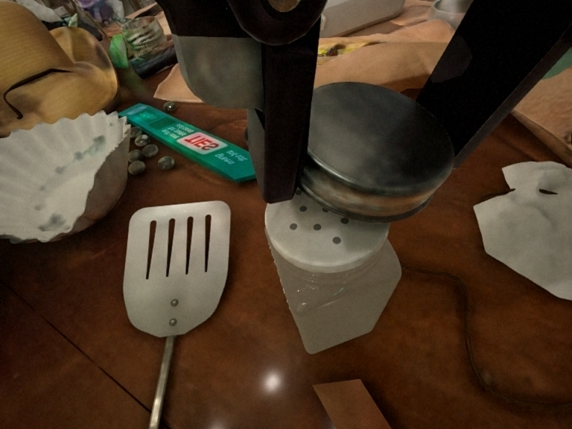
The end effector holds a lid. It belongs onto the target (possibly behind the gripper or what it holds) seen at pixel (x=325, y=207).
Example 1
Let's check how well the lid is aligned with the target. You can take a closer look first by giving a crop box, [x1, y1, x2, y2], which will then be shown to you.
[170, 30, 500, 360]
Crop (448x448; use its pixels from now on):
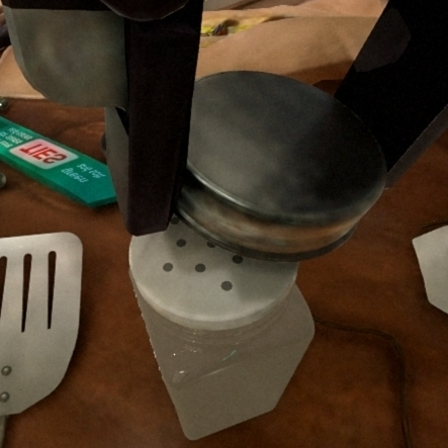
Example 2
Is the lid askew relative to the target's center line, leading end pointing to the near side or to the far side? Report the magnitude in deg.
1 degree to the far side
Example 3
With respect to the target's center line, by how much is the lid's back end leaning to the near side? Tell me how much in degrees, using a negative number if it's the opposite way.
1
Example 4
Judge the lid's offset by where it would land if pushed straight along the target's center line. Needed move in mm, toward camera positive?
9.8 mm
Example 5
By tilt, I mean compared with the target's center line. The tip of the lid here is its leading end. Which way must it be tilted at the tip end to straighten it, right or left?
right
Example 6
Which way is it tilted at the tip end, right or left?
left
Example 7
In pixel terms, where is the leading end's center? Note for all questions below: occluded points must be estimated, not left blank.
(256, 174)
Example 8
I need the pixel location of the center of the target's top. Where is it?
(211, 241)
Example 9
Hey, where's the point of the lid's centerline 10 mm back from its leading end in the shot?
(273, 136)
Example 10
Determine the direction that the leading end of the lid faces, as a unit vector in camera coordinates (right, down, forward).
[-0.11, 0.55, 0.83]
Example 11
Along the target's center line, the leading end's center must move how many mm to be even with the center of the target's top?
11.3 mm
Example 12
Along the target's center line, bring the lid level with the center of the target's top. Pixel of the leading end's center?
(252, 211)
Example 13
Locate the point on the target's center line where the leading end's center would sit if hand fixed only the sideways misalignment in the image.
(209, 207)
